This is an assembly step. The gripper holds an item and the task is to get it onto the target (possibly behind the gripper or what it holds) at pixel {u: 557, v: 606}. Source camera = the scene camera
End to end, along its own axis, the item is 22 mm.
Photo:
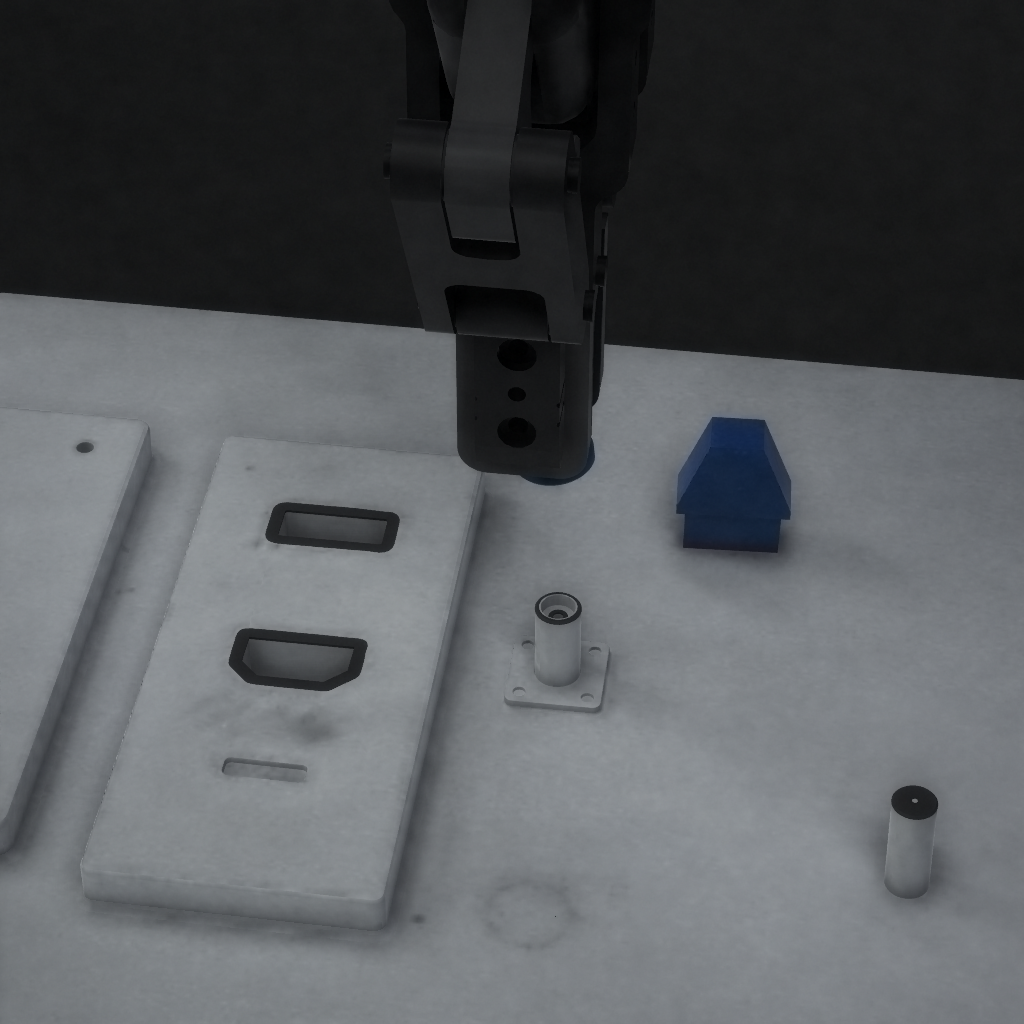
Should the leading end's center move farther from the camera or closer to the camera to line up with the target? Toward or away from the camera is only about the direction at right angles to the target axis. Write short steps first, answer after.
Leading end at (554, 461), target at (557, 606)
Gap along the axis ≈ 25.9 mm
Pushed straight on, it lands at (551, 575)
Its miss has a component of 31.2 px farther from the camera
Scale that way ≈ 3.7 px/mm
Offset = 31.2 / 3.7 = 8.4 mm
Final answer: Closer
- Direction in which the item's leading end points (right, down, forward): [0.12, 0.77, 0.62]
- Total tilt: 8°
